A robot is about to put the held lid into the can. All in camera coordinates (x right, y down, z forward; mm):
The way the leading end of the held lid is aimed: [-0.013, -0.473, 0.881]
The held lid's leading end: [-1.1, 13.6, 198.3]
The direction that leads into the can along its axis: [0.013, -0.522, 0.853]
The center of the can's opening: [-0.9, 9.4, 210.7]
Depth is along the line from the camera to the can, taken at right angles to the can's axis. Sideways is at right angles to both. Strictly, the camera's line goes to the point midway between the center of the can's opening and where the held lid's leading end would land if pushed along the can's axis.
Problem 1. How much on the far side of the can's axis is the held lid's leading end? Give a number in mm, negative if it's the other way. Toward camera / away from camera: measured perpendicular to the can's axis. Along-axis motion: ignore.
-2.9
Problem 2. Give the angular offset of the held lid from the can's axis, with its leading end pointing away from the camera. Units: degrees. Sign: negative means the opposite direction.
3
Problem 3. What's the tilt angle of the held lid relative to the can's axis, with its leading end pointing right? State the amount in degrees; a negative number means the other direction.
-1
